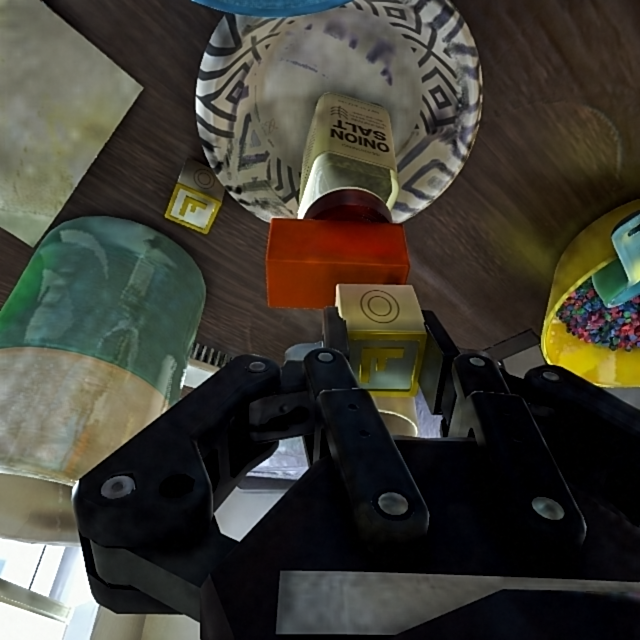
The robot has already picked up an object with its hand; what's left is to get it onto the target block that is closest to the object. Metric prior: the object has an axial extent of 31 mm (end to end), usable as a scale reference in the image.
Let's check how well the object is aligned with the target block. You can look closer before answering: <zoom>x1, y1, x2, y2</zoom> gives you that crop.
<zoom>160, 150, 530, 520</zoom>
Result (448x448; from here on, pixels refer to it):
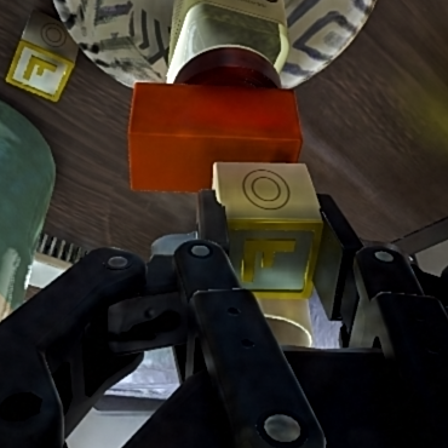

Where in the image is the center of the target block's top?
(213, 167)

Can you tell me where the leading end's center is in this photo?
(255, 199)

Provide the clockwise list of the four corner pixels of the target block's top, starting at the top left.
(127, 133), (304, 141), (289, 197), (130, 191)

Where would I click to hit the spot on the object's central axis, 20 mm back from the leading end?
(262, 237)

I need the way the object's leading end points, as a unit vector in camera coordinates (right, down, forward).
[-0.02, -0.59, 0.80]

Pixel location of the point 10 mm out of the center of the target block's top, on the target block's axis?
(213, 188)

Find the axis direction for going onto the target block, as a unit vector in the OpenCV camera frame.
[0.01, -0.75, 0.66]

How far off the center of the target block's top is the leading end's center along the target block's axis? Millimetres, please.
17.3 mm

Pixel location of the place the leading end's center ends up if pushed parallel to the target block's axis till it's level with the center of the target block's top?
(252, 162)

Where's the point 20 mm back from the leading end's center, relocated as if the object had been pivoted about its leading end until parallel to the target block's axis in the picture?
(259, 247)

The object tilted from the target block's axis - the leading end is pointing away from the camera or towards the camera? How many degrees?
12° away

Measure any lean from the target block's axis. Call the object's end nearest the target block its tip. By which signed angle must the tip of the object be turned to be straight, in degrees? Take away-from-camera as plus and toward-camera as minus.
-12°

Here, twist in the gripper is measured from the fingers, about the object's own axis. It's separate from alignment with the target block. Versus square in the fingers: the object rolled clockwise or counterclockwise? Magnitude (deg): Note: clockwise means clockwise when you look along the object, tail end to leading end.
1° counterclockwise

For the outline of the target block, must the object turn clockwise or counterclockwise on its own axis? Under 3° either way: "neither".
neither

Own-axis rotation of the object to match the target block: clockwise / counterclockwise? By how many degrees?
1° clockwise

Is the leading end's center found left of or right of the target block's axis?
right

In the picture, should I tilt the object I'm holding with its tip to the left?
No

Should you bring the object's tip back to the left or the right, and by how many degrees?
The right, 3°

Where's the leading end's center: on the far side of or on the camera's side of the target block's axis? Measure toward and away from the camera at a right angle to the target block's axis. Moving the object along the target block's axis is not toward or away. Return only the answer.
camera's side
